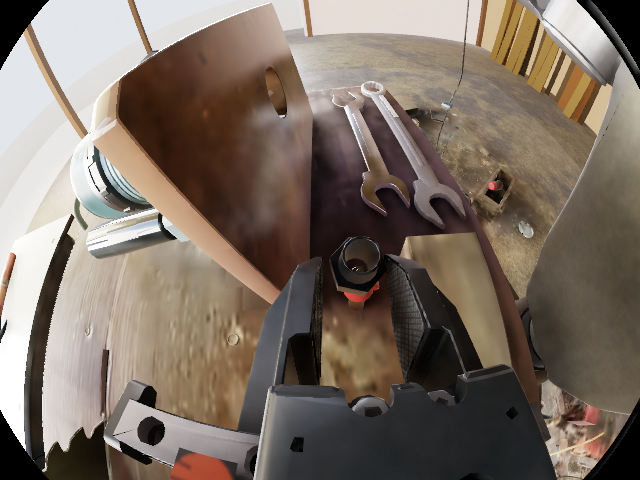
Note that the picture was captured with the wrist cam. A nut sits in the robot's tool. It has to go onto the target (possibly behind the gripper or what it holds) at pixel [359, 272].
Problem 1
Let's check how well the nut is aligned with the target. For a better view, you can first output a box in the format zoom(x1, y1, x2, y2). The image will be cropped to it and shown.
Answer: zoom(300, 200, 400, 300)
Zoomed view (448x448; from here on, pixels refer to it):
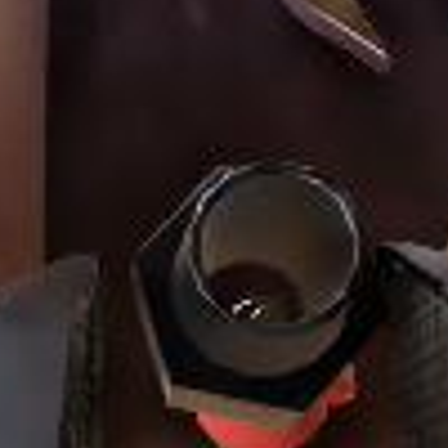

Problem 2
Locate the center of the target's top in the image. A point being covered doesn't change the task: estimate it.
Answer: (268, 323)

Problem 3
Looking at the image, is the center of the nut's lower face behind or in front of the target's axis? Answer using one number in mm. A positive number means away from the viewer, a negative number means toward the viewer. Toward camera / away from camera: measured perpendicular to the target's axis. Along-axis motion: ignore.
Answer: -4.8

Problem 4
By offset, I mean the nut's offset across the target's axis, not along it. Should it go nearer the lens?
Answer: No

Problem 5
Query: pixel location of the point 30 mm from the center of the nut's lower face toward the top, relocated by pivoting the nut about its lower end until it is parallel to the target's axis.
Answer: (258, 164)

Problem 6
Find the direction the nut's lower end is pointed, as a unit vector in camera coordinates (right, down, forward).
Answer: [0.05, 0.32, 0.95]

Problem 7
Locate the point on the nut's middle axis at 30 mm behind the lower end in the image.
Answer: (278, 245)

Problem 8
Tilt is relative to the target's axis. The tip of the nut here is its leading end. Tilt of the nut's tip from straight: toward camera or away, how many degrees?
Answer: Away, 13.6°

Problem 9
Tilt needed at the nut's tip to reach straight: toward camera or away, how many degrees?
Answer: Toward, 13.6°

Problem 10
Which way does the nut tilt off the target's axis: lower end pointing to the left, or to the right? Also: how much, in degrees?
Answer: left, 4.2 degrees

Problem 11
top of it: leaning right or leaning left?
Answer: right

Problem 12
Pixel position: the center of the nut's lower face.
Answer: (247, 320)

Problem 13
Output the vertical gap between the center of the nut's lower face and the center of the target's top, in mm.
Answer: 10.3 mm

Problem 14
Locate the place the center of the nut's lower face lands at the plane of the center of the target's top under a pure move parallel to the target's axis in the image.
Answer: (245, 358)
